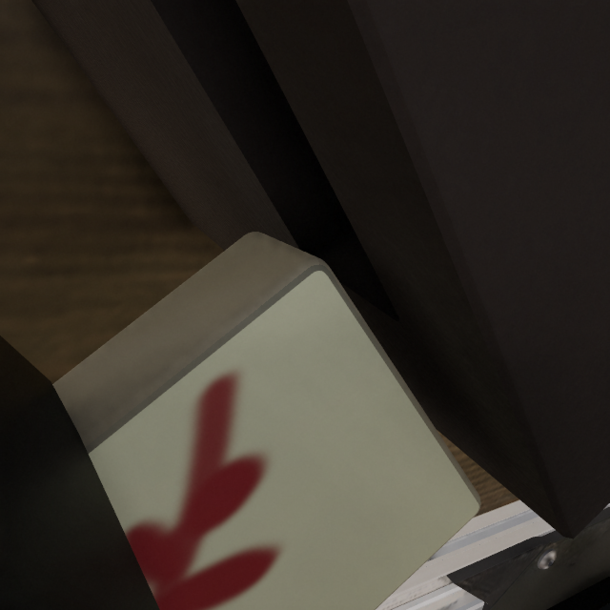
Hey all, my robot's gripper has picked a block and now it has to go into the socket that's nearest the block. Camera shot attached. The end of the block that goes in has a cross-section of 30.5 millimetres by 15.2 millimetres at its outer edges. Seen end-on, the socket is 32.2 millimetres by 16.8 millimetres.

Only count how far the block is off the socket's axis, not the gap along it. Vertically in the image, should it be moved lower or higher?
Higher
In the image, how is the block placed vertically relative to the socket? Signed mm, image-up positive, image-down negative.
-19 mm
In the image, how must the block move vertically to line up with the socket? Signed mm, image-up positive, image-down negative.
+19 mm
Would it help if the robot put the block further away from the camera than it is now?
No
